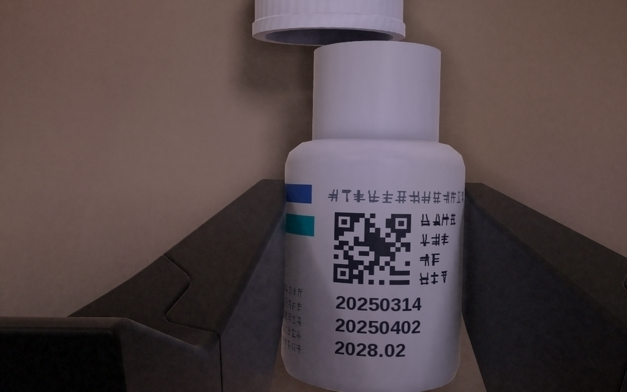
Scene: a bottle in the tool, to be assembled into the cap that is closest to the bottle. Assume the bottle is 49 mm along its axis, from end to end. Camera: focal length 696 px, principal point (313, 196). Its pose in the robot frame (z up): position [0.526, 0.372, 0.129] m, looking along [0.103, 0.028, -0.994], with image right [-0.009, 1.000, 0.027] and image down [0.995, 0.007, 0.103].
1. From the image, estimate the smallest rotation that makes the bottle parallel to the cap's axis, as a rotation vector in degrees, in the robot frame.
[0, 4, 1]

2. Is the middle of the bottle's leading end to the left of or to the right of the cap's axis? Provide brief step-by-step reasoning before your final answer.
Leading end at (377, 53), cap at (328, 37)
Gap along the axis ≈ 3.3 mm
Pushed straight in, it lands at (377, 30)
Its miss has a component of 48.7 px to the right
Scale that way ≈ 6.39 px/mm
Offset = 48.7 / 6.39 = 7.6 mm
=> Right

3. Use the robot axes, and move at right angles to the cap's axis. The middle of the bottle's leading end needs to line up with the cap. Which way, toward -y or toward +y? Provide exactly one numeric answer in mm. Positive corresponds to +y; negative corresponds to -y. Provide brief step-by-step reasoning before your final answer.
Move to the right ≈ -7.6 mm, along [0.00, 1.00, 0.08]
Move further from the camera ≈ 8.5 mm, along [0.00, 0.08, -1.00]
y: -7.6 × 1.0 + 8.5 × 0.08 = -6.9 mm
=> -6.9

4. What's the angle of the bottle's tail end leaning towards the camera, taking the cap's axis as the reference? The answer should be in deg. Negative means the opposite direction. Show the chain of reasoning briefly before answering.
If it were straight, the bottle would be seen about 84° from end-on
It's seen about 80° from end-on
Its tail end leans 84 - 80 = 4° nearer to the camera, so its leading end points further from the camera
=> 4

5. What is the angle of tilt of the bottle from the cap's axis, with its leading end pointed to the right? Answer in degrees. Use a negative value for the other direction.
0

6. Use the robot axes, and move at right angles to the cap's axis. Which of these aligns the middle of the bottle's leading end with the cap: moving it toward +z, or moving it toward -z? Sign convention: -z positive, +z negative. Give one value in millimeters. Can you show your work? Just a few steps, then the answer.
Move to the right ≈ -7.6 mm, along [0.00, 1.00, 0.08]
Move further from the camera ≈ 8.5 mm, along [0.00, 0.08, -1.00]
z: -7.6 × 0.08 + 8.5 × -1.0 = -9.1 mm
=> 9.1

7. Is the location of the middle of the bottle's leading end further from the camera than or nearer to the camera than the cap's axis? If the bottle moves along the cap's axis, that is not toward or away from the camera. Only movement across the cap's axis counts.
Nearer

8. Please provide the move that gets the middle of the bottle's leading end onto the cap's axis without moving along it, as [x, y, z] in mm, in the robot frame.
[0.0, -6.9, -9.0]

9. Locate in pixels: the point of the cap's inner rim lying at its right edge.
(393, 37)

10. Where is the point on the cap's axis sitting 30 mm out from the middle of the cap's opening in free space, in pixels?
(326, 220)

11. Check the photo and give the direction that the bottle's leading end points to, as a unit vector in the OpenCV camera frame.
[0.02, -1.00, -0.03]

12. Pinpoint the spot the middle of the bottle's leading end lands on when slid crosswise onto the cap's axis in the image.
(328, 58)

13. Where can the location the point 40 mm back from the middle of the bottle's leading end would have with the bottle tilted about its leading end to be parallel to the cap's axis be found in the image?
(372, 312)
